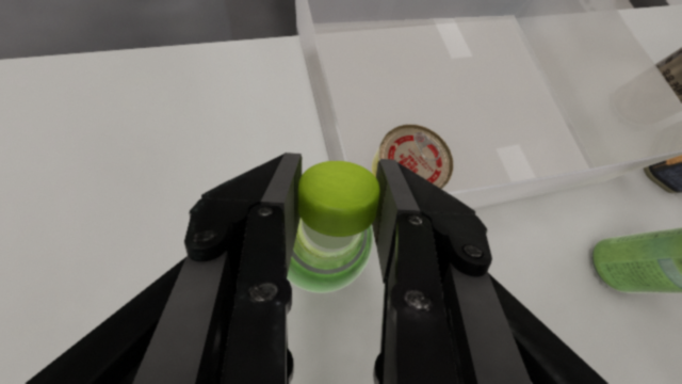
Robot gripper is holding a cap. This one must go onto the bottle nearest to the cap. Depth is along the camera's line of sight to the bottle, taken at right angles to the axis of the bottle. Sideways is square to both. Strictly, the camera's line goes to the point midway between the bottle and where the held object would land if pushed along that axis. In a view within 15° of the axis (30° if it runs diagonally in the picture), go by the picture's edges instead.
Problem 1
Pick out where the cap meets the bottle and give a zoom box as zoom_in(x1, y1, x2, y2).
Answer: zoom_in(260, 130, 390, 260)
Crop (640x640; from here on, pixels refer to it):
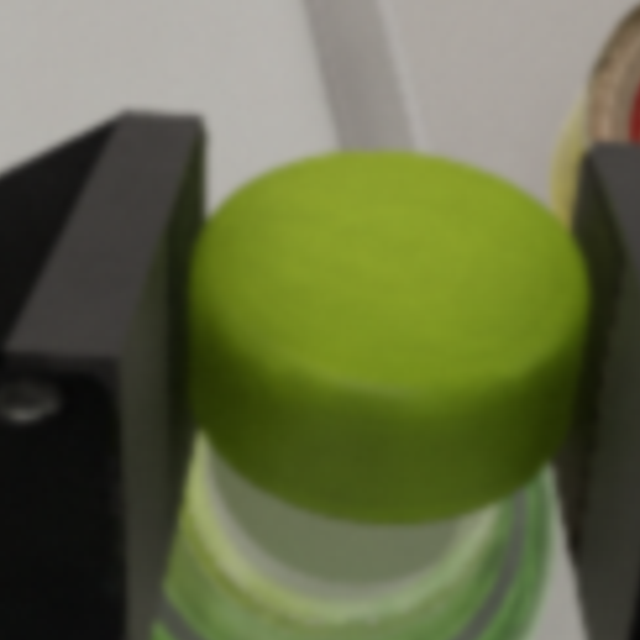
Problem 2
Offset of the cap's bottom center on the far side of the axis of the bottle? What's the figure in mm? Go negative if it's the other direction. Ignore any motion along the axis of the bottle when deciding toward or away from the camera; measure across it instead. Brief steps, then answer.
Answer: Bottom at x=381, y=377, bottle at x=358, y=433
Gap along the axis ≈ 11.2 mm
Pushed straight on, it lands at x=365, y=413
Its miss has a component of 21.8 px away from the camera
Scale that way ≈ 11.3 px/mm
Offset = 21.8 / 11.3 = 1.9 mm
Final answer: 1.9
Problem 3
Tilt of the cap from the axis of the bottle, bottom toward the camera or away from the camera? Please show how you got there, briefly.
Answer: Bottom at x=381, y=377
10 mm back along its center line: x=391, y=278
If it were straight, that would be at x=399, y=339
The difference has a component of 58.9 px away from the camera
At about 12.98 px/mm, that's 58.9 / 12.98 = 4.5 mm
Its tail end leans asin(4.5 / 10) = 27° that way, so its bottom points toward the camera
Final answer: Toward
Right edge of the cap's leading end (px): x=569, y=426
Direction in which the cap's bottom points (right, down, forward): [-0.07, 0.76, 0.64]
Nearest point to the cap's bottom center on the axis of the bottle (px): x=373, y=400
